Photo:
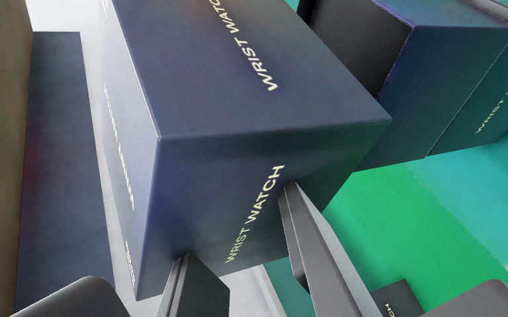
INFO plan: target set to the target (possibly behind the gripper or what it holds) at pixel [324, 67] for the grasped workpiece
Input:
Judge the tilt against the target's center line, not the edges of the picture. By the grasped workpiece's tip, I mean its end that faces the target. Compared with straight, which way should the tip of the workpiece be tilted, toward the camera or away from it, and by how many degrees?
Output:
Toward the camera, 4°

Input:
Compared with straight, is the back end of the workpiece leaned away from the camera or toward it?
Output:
Toward the camera

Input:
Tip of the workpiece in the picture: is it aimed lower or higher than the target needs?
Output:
lower

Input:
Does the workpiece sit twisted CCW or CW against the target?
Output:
It sits twisted 5° CW.

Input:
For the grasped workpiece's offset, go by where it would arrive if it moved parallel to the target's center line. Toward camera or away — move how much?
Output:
20.2 mm away from the camera.

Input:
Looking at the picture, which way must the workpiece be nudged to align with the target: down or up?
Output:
Up
